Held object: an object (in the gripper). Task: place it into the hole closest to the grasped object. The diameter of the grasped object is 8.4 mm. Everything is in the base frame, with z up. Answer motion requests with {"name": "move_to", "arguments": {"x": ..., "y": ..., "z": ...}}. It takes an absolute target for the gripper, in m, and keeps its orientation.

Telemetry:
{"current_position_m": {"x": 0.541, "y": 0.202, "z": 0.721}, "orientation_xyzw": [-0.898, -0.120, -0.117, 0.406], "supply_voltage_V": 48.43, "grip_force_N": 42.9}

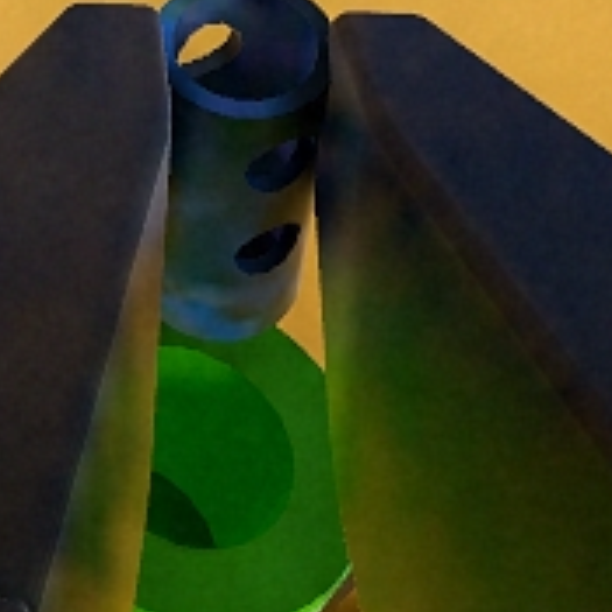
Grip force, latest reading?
42.9 N
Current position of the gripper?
{"x": 0.541, "y": 0.202, "z": 0.721}
